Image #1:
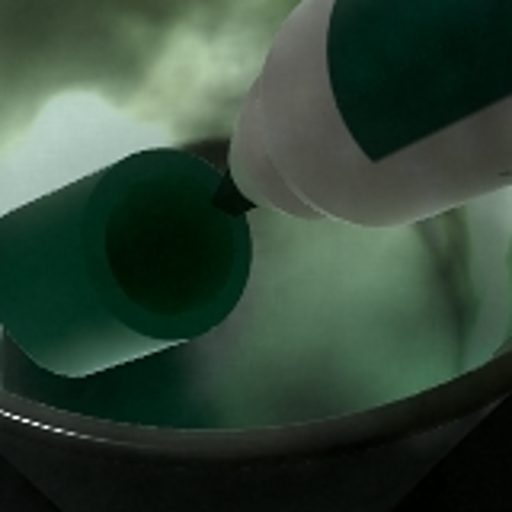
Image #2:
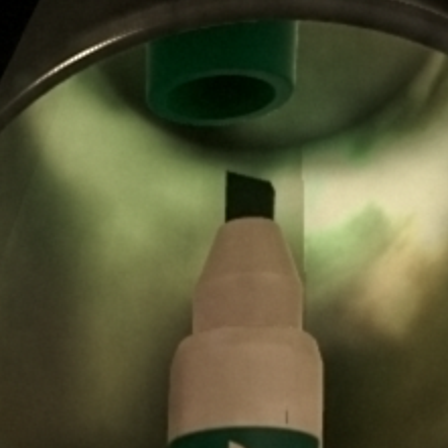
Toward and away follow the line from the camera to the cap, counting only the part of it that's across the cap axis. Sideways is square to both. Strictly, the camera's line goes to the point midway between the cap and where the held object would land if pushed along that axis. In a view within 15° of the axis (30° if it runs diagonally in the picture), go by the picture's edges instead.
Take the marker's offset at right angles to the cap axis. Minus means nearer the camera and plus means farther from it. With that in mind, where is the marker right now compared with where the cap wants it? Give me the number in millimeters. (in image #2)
-1.1 mm
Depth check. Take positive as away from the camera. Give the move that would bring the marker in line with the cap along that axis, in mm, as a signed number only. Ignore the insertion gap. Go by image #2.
+1.1
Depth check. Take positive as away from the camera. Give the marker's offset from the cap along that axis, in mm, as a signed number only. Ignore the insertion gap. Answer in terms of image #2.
-1.1
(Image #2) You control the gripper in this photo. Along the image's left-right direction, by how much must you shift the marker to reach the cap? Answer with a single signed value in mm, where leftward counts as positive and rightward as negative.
+2.9 mm
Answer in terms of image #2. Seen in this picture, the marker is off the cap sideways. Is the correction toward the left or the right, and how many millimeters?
Toward the left, 2.9 mm
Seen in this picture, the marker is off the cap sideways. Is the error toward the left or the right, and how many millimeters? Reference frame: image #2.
Toward the right, 2.9 mm
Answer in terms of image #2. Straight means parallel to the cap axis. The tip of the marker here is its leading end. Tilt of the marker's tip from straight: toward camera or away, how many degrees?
Away, 5°
